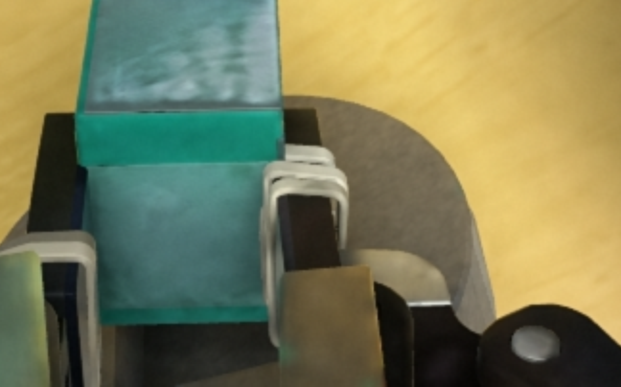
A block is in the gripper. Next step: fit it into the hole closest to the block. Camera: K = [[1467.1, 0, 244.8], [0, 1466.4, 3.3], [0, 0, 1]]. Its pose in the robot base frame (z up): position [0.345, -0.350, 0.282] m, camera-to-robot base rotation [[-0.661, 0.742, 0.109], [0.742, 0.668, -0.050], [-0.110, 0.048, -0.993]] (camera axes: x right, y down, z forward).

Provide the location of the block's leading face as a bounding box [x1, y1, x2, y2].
[96, 146, 287, 330]

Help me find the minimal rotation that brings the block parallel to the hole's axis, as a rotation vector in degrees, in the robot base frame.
[3, 8, 13]

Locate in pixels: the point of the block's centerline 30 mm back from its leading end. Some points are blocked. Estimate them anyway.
(185, 67)

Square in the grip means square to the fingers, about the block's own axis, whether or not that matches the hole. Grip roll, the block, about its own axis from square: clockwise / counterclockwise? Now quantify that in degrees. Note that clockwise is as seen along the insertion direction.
Clockwise, 1 degree

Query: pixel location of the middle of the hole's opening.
(209, 267)

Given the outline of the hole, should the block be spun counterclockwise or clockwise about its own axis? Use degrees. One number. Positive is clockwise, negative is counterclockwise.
-2

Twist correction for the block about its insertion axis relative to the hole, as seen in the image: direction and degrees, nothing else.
counterclockwise 2°

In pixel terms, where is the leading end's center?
(195, 231)

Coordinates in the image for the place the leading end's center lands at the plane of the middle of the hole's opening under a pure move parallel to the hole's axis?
(210, 266)

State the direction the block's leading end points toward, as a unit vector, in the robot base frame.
[0.67, 0.55, -0.50]

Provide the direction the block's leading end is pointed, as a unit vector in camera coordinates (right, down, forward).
[0.03, 0.84, 0.54]

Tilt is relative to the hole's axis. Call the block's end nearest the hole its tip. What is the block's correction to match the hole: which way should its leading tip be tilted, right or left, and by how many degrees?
Right, 15 degrees

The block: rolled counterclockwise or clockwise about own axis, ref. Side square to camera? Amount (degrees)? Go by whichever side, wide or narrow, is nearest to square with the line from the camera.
Clockwise, 3 degrees
